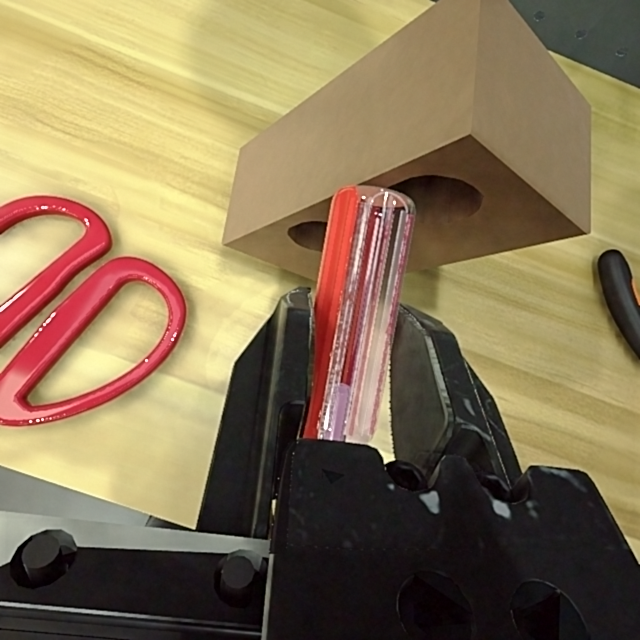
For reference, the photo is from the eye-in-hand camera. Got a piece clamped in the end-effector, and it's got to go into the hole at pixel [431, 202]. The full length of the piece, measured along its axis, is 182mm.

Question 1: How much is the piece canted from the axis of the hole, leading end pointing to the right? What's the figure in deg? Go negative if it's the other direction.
4

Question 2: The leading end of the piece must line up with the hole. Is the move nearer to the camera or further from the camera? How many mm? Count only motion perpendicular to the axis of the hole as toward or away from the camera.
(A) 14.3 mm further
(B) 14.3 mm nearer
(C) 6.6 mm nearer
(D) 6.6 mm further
D

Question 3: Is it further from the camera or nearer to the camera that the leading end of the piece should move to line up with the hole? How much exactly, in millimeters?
6.6 mm further

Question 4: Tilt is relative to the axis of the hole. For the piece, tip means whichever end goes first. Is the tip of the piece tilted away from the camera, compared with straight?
No

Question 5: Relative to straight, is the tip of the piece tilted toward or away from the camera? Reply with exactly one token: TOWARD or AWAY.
TOWARD

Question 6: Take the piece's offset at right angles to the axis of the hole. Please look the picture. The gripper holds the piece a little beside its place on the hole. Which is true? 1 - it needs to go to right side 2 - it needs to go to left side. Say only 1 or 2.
1

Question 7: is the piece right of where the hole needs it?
no

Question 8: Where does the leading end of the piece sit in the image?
(376, 194)

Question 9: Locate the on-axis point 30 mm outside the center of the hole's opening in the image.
(422, 307)

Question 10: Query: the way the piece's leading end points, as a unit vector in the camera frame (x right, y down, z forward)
[0.17, -0.98, -0.03]

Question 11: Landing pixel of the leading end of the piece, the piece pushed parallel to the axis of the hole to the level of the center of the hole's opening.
(377, 186)

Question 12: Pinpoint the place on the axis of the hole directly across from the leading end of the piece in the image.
(431, 210)

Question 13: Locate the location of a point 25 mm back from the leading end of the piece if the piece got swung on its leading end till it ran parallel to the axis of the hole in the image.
(365, 285)
